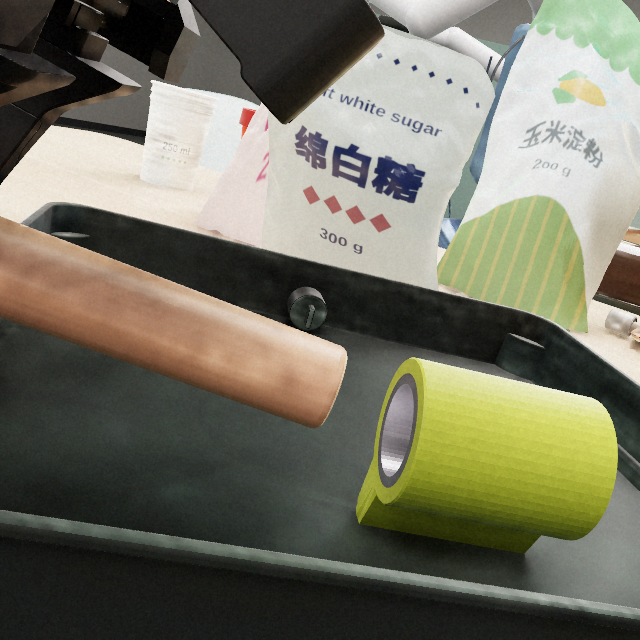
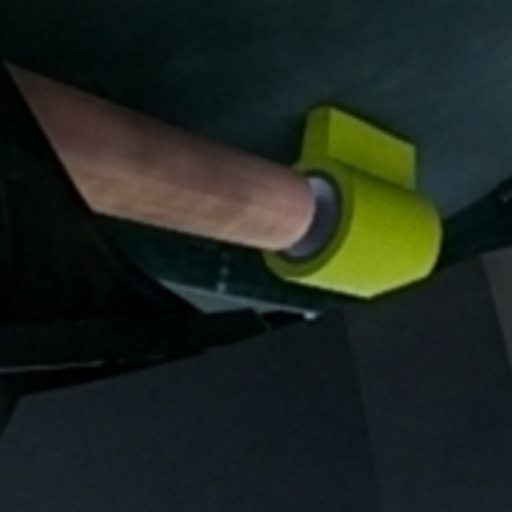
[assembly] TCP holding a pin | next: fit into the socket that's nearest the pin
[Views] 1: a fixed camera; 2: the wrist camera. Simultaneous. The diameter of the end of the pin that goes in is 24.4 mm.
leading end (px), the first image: x=333, y=389
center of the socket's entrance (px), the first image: x=396, y=429
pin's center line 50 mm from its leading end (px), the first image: x=161, y=326
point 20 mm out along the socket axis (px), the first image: x=326, y=414
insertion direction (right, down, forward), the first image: [0.96, 0.22, 0.16]
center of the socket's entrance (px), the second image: x=305, y=216
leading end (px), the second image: x=284, y=209
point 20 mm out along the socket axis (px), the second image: x=263, y=203
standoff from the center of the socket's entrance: 19 mm
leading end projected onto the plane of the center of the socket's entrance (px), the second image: x=322, y=222
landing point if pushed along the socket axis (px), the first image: x=397, y=403

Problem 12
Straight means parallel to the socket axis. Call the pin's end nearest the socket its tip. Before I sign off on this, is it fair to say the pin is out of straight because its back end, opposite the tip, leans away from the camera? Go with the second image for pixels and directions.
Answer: No

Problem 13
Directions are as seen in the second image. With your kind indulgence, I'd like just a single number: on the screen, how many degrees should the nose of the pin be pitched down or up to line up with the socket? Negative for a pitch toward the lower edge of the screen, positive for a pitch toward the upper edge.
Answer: -2°

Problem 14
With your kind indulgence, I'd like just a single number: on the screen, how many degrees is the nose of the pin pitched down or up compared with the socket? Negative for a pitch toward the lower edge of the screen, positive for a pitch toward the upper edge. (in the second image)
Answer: +2°

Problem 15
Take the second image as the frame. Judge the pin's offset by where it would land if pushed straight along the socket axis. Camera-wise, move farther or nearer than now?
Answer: Farther

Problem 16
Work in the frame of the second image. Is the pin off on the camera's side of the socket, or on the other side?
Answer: the camera's side

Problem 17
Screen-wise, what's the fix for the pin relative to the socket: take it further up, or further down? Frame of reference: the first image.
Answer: Take it further down on the screen.

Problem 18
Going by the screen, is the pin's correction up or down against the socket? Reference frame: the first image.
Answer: The correction is down on the screen.
